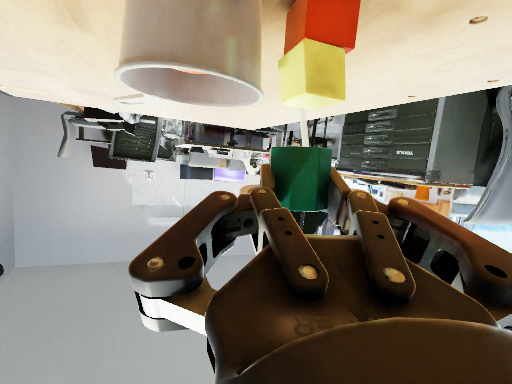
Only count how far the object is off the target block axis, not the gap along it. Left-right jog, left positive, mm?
-4.2 mm

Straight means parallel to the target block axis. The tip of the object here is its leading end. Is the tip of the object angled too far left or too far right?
Too far left

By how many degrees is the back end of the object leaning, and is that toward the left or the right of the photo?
3°, toward the right.

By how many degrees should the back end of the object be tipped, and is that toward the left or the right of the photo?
3°, toward the left.
